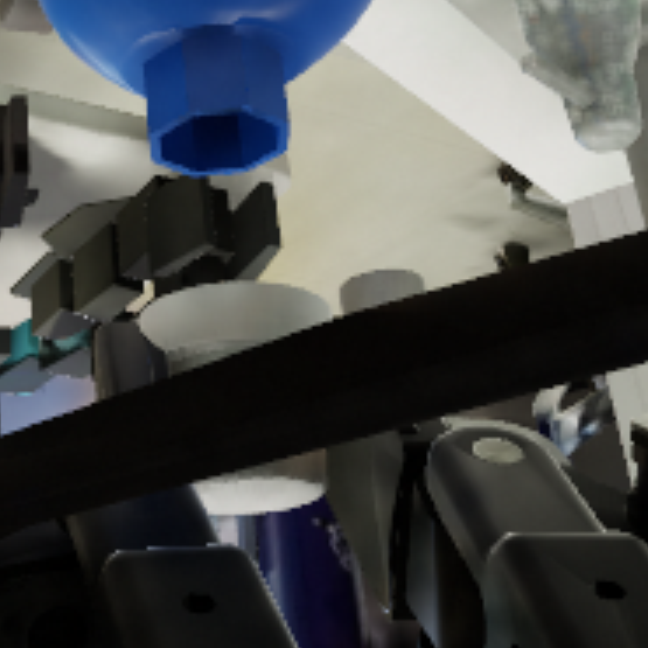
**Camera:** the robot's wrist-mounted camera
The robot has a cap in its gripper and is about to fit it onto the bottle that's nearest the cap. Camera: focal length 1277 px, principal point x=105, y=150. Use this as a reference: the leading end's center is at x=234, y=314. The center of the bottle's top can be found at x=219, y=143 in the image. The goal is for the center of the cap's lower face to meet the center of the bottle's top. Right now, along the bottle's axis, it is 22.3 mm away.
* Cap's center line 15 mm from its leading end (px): x=244, y=428
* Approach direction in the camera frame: [-0.05, -0.88, 0.47]
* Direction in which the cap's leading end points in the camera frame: [-0.04, -0.88, 0.47]
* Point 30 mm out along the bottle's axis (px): x=242, y=357
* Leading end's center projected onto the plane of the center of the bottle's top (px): x=218, y=162
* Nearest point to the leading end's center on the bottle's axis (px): x=236, y=298
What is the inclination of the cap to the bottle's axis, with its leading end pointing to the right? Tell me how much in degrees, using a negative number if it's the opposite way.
0.9
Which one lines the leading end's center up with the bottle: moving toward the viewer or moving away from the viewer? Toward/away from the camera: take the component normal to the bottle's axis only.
Toward
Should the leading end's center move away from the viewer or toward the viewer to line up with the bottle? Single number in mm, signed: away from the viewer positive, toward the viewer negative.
-5.6
